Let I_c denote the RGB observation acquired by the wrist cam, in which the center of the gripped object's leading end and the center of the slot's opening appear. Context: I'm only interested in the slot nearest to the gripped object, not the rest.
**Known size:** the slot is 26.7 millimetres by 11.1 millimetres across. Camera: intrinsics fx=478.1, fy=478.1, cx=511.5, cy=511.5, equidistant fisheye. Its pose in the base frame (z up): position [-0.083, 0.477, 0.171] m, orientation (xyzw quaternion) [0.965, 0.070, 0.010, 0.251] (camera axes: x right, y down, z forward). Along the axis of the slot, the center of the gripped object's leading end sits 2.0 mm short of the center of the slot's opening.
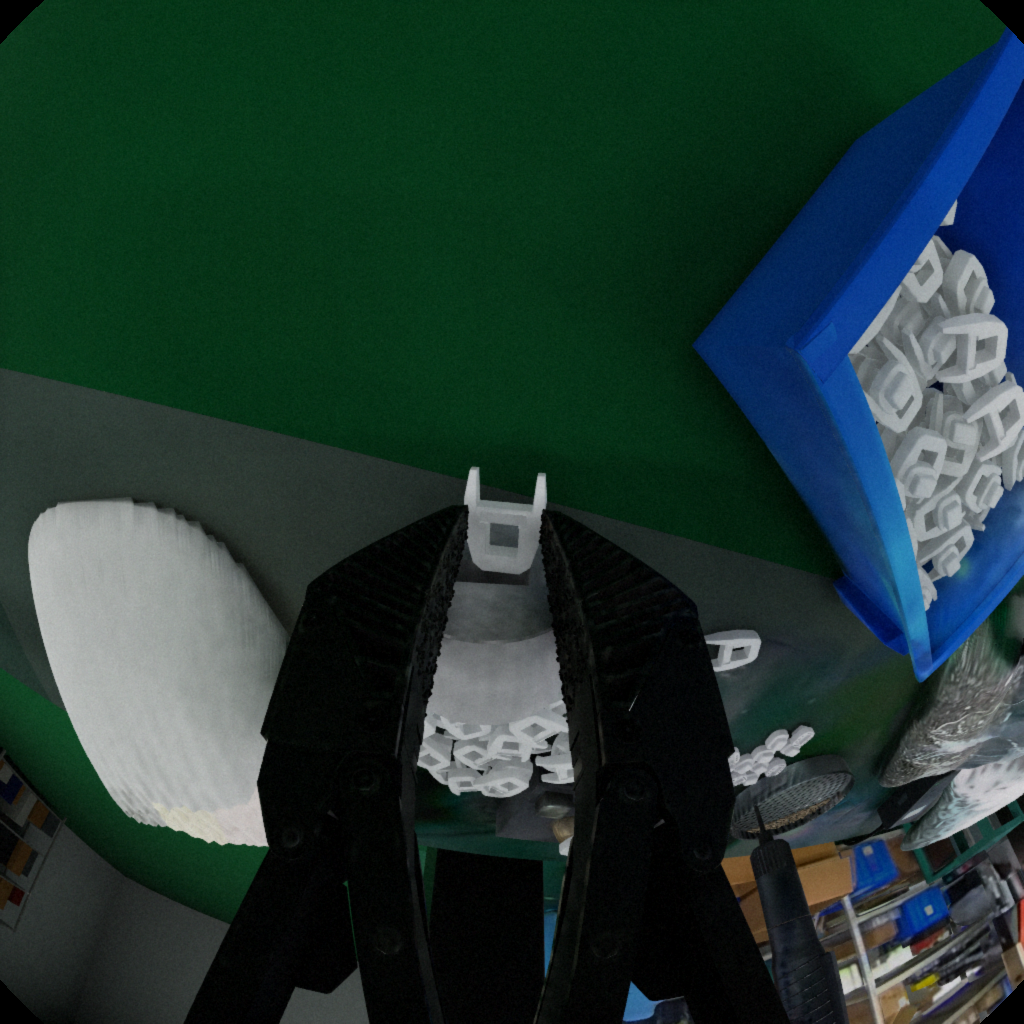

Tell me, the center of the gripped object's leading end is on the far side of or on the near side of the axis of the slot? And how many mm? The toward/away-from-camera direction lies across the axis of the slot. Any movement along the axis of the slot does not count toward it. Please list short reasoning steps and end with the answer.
Leading end at [502, 568], slot at [486, 572]
Gap along the axis ≈ 2.0 mm
Pushed straight in, it lands at [501, 573]
Its miss has a component of 0.4 px to the near side
Scale that way ≈ 1.96 px/mm
Offset = 0.4 / 1.96 = 0.2 mm
=> Near side, 0.2 mm
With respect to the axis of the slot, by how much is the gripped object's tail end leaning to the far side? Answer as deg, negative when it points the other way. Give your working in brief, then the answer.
Leading end at [502, 568]
20 mm back along its center line: [505, 506]
If it were straight, that would be at [505, 509]
The difference has a component of 4.3 px to the far side
At about 1.71 px/mm, that's 4.3 / 1.71 = 2.5 mm
Its tail end leans asin(2.5 / 20) = 7° that way, so its leading end points to the near side
=> 7
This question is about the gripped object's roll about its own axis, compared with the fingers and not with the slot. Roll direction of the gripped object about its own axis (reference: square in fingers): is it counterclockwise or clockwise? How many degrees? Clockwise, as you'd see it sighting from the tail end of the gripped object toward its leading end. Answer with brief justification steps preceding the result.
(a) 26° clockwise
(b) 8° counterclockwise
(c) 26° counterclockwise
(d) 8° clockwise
Across its leading end, its midline runs from [478, 565] to [526, 570]
Square in the fingers, that would run from [477, 567] to [526, 569]
So it's rolled about 8° clockwise
=> d
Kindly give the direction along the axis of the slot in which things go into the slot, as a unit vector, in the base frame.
[0.08, -1.00, 0.00]
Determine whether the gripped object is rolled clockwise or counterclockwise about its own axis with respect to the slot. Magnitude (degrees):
Clockwise, 7°
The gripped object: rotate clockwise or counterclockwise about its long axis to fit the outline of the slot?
Counterclockwise
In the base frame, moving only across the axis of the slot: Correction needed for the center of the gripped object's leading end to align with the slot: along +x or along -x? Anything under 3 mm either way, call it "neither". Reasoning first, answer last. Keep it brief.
Move right ≈ -4.5 mm, along [1.00, 0.08, -0.01]
Move to the far side ≈ 0.2 mm, along [-0.01, 0.00, -1.00]
x: -4.5 × 1.0 + 0.2 × -0.01 = -4.5 mm
=> -x
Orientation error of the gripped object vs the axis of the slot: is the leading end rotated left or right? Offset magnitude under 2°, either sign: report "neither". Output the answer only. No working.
neither
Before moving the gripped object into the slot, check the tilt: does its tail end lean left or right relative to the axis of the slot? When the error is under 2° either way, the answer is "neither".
neither
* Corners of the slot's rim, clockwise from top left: [445, 559], [530, 564], [531, 585], [440, 580]
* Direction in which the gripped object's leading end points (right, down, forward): [-0.06, 0.93, 0.37]
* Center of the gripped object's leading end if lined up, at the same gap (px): [486, 566]
